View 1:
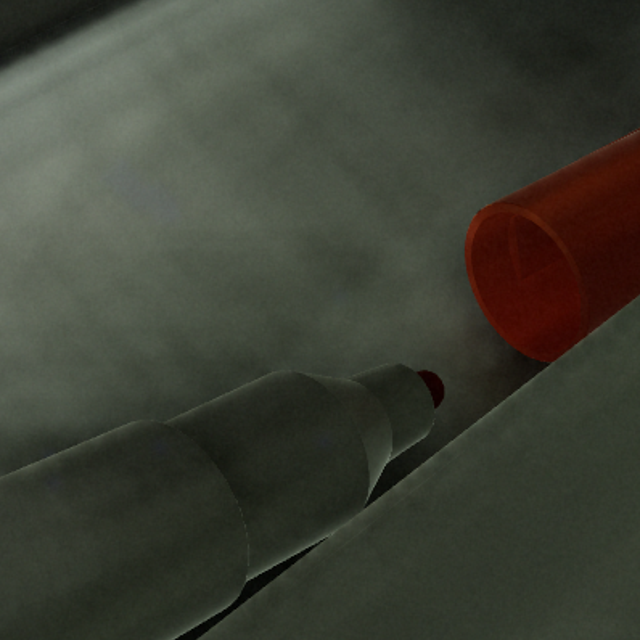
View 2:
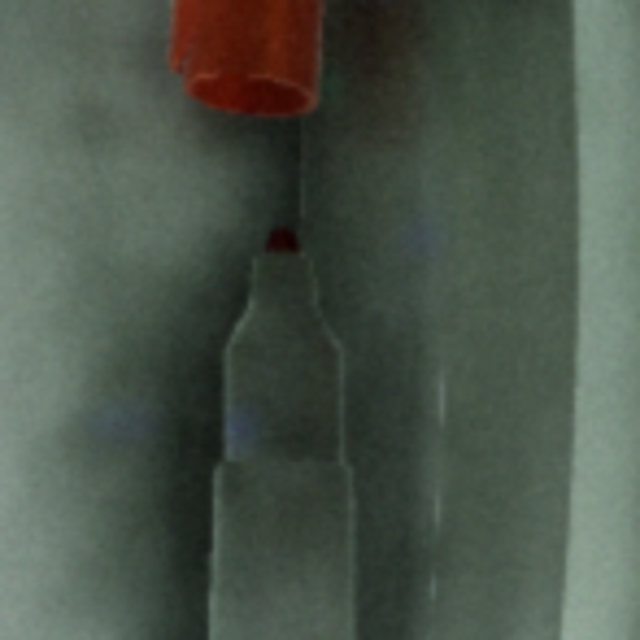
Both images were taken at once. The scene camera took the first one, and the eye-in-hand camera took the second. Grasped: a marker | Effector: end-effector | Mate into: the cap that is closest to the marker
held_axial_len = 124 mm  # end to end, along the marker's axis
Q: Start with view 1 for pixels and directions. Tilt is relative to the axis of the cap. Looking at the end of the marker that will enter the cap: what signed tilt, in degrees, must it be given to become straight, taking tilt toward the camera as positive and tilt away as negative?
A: 8°
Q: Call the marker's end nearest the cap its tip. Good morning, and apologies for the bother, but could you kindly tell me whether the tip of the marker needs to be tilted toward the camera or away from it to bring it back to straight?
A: Toward
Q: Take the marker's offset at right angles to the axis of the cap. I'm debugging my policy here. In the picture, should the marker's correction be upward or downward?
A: Upward
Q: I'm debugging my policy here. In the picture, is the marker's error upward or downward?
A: Downward
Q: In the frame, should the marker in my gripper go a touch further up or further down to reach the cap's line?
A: up
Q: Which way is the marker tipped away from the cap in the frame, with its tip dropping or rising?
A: dropping
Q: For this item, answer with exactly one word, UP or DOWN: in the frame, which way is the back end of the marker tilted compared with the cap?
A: UP
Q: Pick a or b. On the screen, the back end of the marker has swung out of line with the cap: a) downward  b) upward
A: b
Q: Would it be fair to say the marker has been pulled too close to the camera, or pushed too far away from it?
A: pulled
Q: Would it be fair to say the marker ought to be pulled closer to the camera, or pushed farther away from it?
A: pushed
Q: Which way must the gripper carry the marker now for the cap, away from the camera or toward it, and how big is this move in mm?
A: Away from the camera, 3.4 mm.
